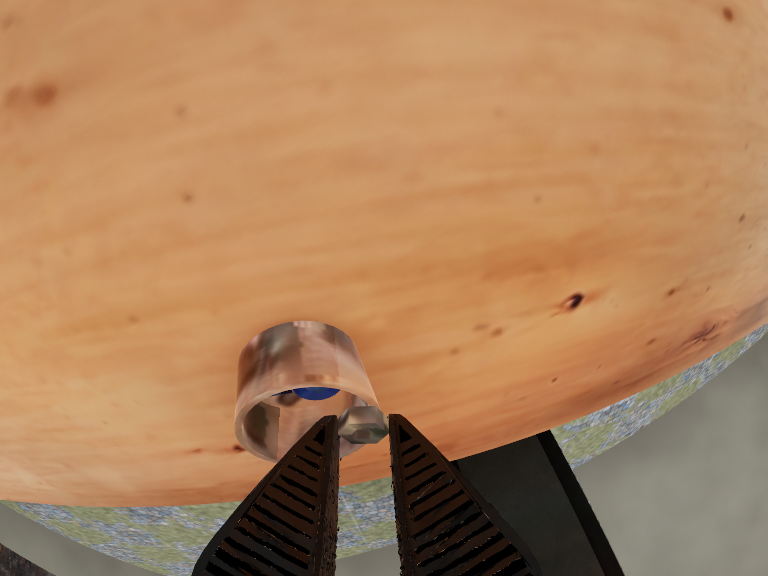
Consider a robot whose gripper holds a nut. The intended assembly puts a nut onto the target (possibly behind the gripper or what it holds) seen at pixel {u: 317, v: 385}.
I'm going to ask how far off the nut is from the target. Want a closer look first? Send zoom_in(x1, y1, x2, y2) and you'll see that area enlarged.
zoom_in(260, 250, 470, 460)
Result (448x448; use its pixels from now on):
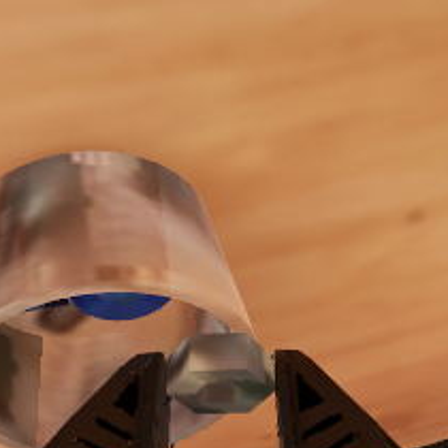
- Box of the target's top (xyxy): [68, 251, 177, 321]
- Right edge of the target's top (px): (177, 280)
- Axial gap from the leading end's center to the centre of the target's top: 0.020 m
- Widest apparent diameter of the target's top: 109 px
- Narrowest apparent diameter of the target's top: 69 px
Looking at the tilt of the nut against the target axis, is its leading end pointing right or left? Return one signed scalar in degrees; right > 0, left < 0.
10
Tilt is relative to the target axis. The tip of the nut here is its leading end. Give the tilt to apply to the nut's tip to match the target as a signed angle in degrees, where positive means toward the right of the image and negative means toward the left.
-10°
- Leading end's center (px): (220, 357)
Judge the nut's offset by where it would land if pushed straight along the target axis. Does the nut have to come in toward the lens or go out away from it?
out
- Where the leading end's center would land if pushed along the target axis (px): (194, 238)
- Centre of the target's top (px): (123, 288)
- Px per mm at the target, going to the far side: 4.4
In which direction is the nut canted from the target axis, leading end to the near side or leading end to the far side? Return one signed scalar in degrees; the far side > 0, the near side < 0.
-4
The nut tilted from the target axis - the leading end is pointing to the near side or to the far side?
Near side
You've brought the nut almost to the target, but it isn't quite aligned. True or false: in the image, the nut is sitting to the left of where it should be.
False
